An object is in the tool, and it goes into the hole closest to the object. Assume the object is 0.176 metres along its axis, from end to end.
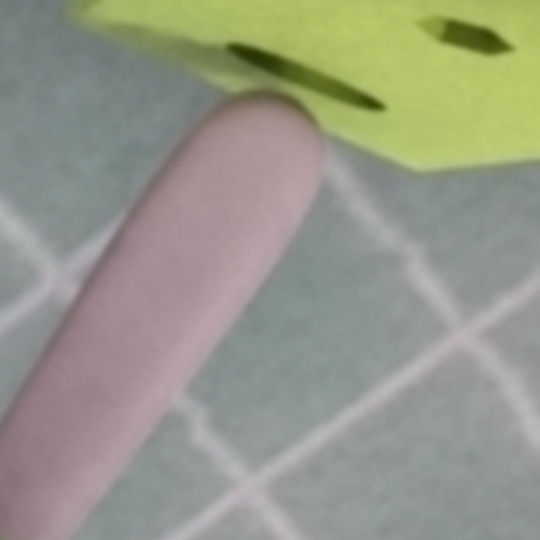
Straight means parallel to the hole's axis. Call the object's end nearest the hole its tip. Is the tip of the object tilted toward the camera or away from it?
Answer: toward
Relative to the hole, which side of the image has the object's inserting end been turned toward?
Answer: Right
